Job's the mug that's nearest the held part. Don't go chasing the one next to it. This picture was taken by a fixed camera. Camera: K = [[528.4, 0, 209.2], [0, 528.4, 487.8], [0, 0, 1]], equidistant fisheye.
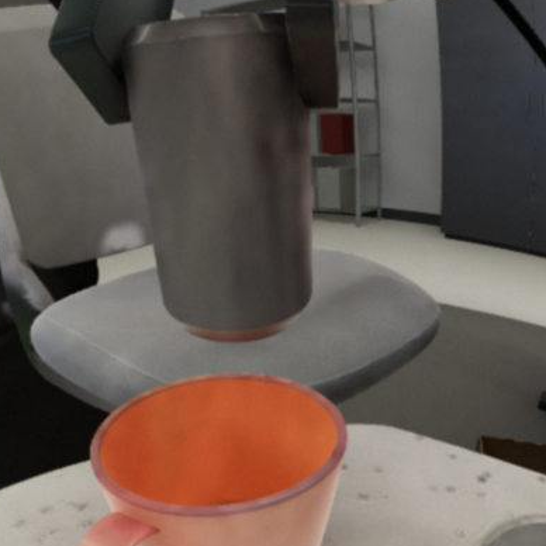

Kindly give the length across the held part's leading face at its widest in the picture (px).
128

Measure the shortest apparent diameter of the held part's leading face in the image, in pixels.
64

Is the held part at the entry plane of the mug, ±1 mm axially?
no

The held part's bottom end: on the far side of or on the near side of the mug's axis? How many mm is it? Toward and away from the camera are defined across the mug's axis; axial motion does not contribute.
1.4 mm to the near side

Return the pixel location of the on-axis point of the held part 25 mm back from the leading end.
[227, 186]

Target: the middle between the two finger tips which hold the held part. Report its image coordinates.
[205, 87]

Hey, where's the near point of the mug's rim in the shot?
[219, 504]

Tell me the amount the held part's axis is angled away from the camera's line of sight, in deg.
60

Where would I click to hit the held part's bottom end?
[238, 309]

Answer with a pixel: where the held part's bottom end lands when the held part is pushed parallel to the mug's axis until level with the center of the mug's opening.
[247, 428]

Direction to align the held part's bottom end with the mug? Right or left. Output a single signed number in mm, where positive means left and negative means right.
6.7

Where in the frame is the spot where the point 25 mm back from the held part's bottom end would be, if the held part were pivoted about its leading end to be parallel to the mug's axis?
[227, 181]

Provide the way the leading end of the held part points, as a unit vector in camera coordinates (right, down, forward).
[0.10, 0.65, 0.75]

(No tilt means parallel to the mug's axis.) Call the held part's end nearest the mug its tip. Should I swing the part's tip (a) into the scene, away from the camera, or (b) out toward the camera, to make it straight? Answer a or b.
b

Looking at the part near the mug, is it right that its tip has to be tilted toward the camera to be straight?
Yes

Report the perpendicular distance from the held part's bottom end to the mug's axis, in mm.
6.9
